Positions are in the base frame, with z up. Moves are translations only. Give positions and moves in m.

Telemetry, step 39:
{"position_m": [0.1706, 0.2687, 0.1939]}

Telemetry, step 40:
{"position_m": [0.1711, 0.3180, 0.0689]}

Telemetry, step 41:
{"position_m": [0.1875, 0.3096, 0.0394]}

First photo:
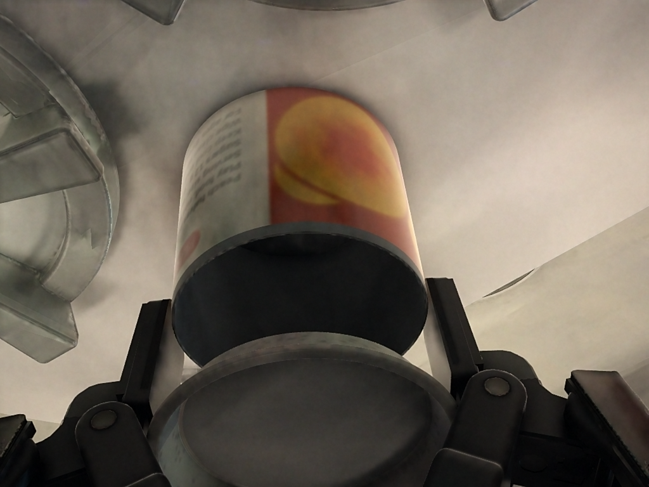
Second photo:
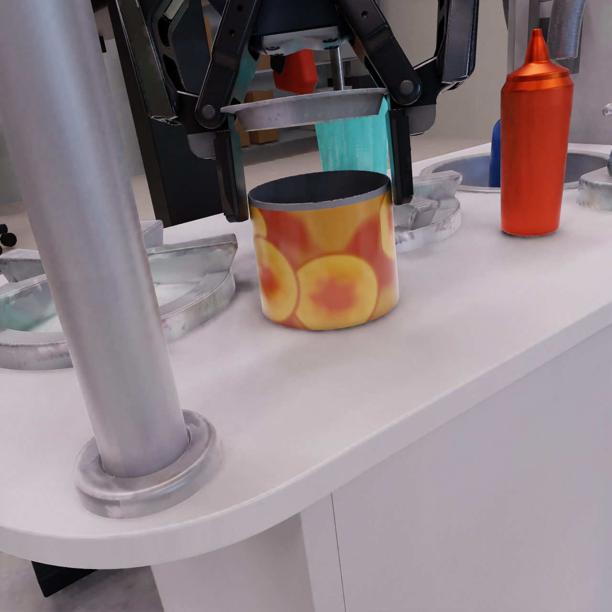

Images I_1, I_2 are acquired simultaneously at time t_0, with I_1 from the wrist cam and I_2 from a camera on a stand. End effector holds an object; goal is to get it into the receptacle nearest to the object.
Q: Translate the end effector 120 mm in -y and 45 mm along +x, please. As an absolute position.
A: [0.2325, 0.1896, 0.0394]
